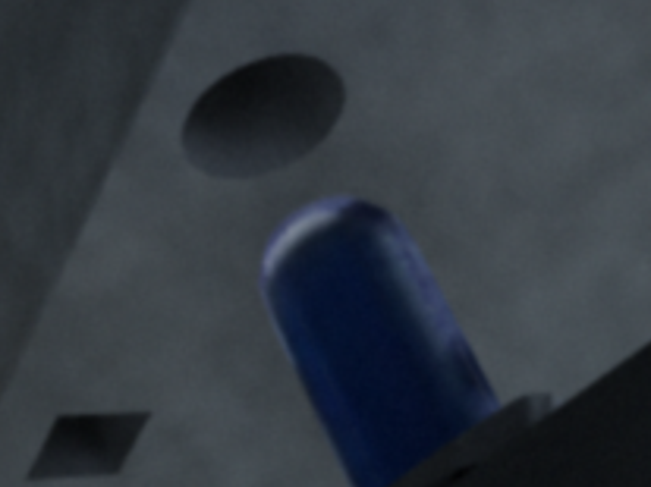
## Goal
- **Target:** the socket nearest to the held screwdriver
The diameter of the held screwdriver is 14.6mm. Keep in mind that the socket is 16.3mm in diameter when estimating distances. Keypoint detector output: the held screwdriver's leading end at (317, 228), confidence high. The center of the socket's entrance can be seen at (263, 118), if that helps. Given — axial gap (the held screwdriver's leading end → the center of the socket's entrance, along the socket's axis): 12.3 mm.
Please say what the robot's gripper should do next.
Shift the held screwdriver 2.1 mm toward the camera. Then slide it straight in.
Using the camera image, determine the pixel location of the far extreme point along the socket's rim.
(287, 166)
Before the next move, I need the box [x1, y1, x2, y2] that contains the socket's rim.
[181, 54, 345, 179]
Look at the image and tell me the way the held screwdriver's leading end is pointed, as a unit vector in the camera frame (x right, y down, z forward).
[-0.36, -0.76, 0.53]
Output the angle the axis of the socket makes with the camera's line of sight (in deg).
51 degrees
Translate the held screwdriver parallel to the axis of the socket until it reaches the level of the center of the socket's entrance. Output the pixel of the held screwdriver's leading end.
(269, 131)
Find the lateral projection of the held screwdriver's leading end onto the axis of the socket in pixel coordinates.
(311, 215)
